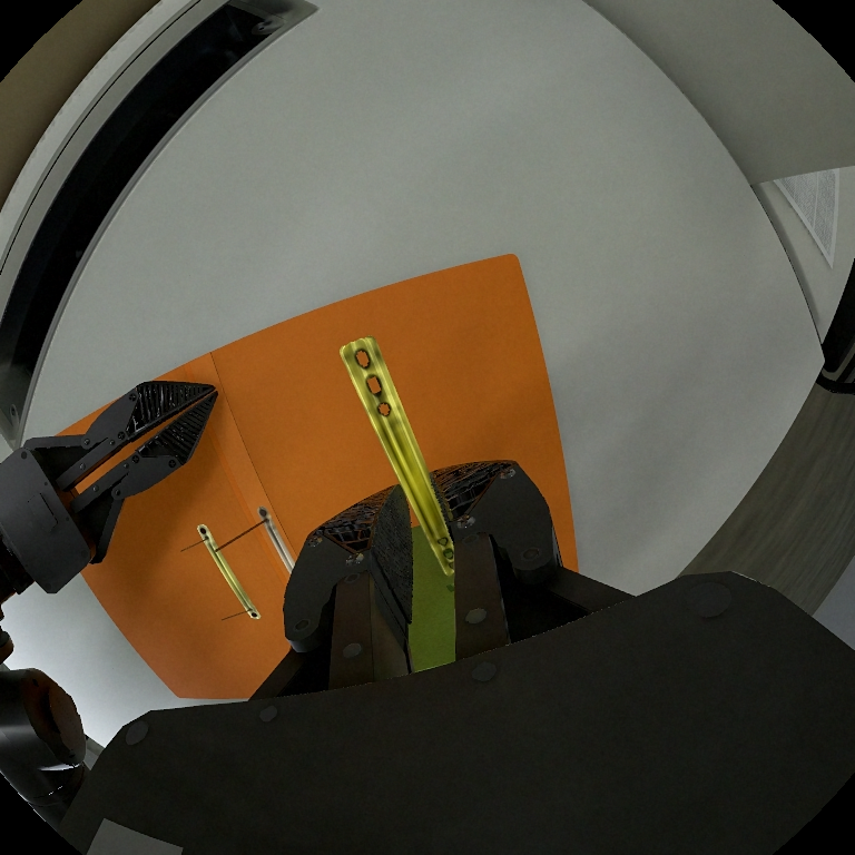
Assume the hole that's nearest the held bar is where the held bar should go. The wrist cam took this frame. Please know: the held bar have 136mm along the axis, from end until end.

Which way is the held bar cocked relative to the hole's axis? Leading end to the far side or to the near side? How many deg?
15° to the far side
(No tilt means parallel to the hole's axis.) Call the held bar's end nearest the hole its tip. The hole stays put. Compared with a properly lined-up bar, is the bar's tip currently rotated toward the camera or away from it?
The tip is rotated 15° away from the camera.
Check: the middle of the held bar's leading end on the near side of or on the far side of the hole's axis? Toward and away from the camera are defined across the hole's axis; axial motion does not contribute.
Far side
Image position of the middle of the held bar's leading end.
(457, 572)
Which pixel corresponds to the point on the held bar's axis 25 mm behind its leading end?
(444, 545)
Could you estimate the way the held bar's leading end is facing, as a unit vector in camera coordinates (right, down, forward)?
[0.30, 0.80, 0.52]
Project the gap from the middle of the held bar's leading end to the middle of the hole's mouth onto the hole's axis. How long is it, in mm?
7.4 mm
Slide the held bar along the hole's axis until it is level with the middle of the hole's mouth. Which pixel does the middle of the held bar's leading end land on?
(460, 582)
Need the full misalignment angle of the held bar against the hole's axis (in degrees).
15
